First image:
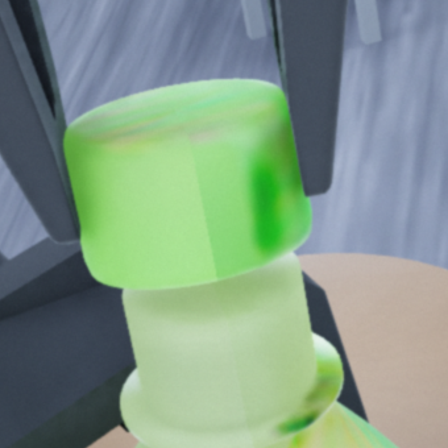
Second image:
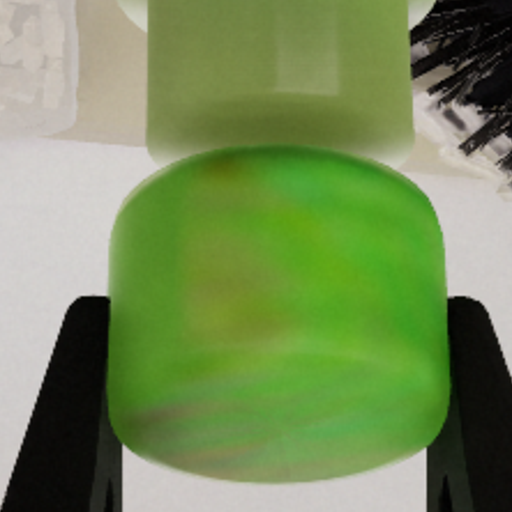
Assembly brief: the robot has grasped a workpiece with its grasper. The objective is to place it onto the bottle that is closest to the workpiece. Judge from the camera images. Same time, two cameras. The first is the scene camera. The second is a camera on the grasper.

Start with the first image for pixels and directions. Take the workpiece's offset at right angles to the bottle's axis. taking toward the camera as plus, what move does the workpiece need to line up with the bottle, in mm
-3.7 mm

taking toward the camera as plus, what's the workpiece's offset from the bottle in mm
+3.7 mm

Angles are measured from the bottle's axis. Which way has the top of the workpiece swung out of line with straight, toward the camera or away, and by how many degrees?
Away from the camera, 10°

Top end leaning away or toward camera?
away

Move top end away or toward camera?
toward
